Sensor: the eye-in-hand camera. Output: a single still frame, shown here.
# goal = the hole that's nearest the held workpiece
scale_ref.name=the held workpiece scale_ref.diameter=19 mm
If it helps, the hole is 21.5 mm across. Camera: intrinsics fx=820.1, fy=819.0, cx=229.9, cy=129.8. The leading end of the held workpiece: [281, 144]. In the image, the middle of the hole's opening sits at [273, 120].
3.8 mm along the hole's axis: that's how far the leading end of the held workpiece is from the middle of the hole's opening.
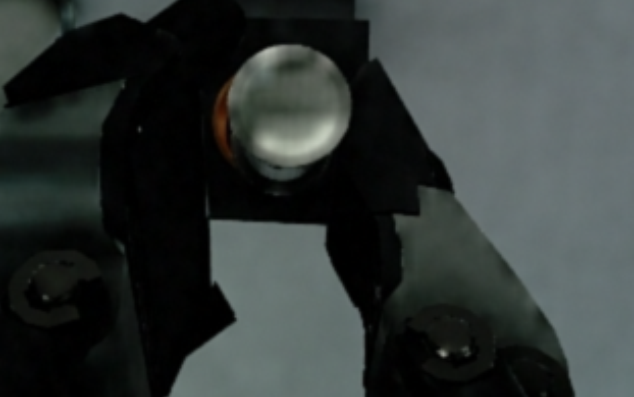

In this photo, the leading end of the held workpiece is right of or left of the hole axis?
right

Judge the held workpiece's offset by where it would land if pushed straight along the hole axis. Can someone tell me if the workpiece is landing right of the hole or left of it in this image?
It's landing right of it.

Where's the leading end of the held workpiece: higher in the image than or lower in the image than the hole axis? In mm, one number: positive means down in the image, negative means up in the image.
+5

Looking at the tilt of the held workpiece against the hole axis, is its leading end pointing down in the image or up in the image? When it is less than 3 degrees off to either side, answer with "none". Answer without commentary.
none

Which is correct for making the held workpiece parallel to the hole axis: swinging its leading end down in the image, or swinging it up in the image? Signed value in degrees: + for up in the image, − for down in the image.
0
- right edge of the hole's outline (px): [329, 120]
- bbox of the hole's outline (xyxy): [217, 65, 329, 176]
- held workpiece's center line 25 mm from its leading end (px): [283, 133]
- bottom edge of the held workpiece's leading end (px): [282, 195]
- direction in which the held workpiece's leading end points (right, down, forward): [0.05, 0.09, 1.00]
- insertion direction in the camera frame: [0.07, 0.09, 0.99]
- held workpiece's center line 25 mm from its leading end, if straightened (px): [281, 132]
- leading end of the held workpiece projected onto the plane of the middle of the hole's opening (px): [281, 145]
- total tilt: 1 degree
